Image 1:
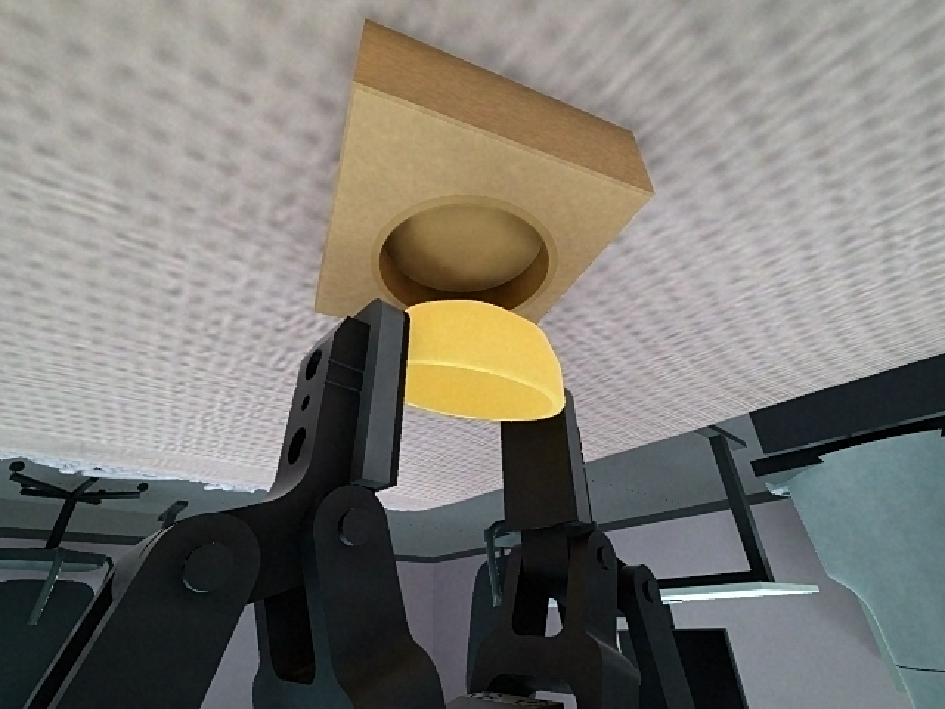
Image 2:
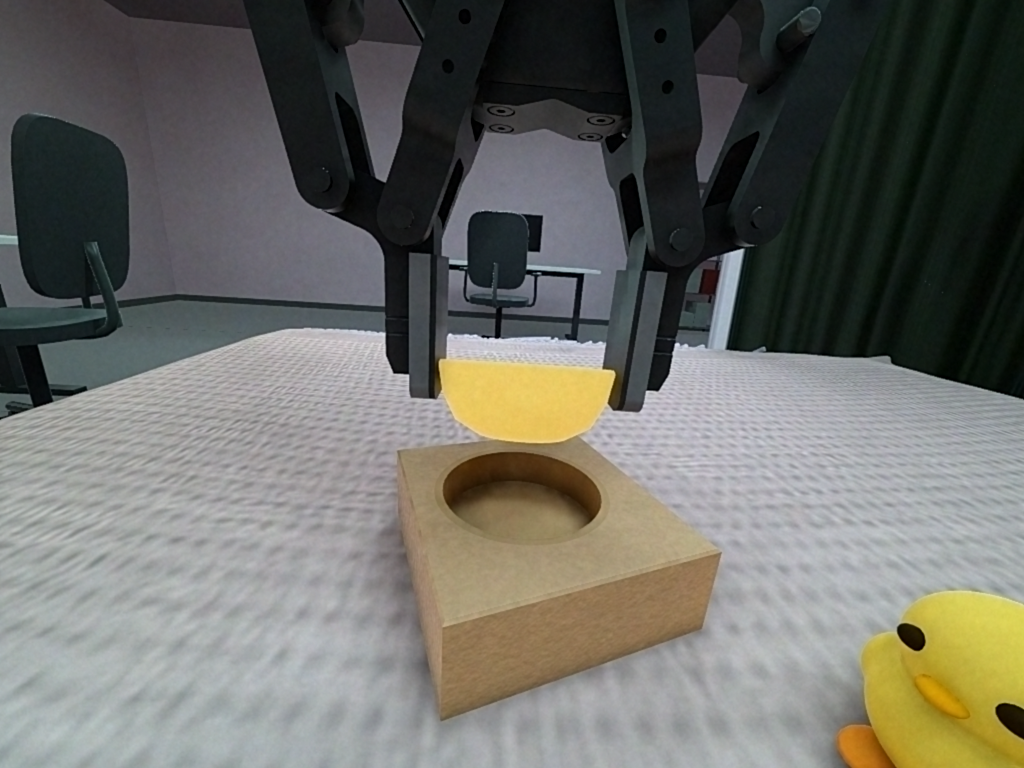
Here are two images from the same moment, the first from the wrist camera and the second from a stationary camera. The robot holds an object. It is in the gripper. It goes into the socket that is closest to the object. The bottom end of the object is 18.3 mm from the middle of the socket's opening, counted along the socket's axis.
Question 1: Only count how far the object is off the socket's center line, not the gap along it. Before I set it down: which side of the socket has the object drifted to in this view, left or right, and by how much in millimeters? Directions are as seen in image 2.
Left, 1.4 millimeters
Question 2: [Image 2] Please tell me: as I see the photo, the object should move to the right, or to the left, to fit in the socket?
To the right
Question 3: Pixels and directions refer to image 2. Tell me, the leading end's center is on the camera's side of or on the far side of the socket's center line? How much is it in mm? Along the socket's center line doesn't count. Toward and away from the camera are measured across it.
Camera's side, 1.8 mm
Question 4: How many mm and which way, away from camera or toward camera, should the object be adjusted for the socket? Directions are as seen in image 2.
1.8 mm away from the camera.
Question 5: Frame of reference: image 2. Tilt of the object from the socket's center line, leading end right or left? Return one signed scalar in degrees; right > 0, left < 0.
+1
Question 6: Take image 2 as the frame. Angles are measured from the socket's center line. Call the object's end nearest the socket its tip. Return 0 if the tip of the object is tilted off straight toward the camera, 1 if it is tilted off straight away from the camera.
0
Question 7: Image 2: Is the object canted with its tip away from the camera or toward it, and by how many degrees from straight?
Tip toward the camera, 15°
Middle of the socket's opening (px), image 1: (464, 271)
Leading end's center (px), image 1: (474, 323)
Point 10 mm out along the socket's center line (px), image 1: (465, 299)
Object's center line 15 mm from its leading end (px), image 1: (465, 377)
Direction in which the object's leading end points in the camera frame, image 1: [0.15, -0.93, 0.35]
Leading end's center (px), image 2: (521, 434)
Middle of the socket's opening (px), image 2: (521, 487)
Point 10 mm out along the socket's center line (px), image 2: (524, 457)
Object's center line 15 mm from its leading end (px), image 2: (525, 382)
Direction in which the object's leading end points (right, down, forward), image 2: [-0.07, 1.00, 0.04]
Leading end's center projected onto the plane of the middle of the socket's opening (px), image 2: (517, 490)
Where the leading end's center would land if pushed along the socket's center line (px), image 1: (472, 270)
